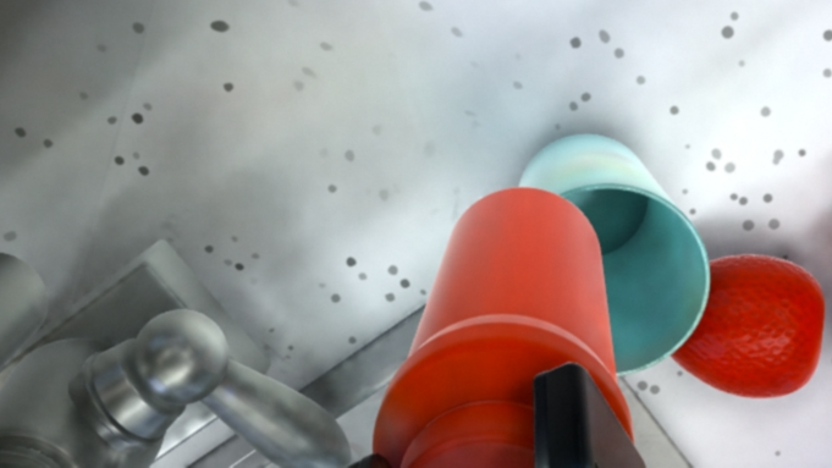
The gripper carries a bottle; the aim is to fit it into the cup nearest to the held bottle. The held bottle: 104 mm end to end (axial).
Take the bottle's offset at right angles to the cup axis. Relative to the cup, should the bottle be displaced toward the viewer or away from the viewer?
Away from the viewer

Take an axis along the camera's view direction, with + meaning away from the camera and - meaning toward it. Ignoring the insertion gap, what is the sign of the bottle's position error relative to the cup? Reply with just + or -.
-

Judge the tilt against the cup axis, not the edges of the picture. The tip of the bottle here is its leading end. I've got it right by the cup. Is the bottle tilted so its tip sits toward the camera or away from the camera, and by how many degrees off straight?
Tip toward the camera, 1.8°

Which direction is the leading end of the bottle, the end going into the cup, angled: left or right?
right

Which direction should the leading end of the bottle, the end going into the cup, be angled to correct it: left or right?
left

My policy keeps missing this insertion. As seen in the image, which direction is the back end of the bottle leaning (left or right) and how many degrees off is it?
Left, 4.0 degrees

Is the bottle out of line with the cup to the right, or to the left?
left

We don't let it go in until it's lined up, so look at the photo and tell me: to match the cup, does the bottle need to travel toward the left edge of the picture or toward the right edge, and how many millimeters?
Toward the right edge, 16 mm
